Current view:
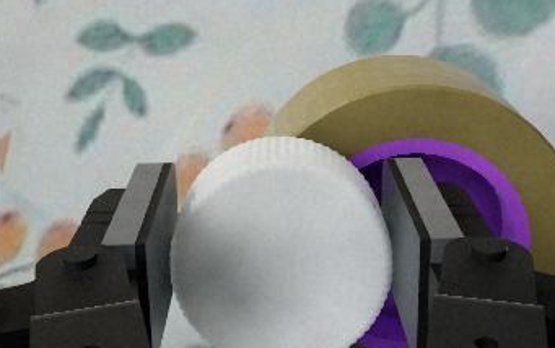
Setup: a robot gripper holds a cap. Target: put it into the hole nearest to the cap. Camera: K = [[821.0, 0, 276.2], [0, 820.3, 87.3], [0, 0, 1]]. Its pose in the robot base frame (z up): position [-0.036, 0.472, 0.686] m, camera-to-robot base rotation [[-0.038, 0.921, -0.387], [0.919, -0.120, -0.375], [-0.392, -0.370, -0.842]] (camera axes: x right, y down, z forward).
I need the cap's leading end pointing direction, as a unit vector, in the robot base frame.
[-0.56, -0.35, -0.75]

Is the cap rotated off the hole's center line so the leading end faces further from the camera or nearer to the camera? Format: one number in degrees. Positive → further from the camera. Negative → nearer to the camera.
3

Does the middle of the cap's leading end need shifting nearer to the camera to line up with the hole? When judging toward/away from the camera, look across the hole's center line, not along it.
no

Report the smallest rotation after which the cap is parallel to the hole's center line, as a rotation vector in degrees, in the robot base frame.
[0, 2, -1]

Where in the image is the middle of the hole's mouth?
(413, 250)

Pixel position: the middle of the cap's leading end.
(280, 235)

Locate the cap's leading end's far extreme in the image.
(300, 328)

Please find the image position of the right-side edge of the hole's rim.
(514, 231)

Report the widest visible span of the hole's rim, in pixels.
206

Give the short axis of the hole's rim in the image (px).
186

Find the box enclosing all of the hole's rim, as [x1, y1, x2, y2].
[310, 153, 515, 341]

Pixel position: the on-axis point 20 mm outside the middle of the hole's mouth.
(431, 298)

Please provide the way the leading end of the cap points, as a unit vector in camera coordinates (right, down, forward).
[-0.01, -0.19, 0.98]

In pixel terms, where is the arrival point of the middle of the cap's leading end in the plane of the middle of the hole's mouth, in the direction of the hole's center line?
(280, 229)
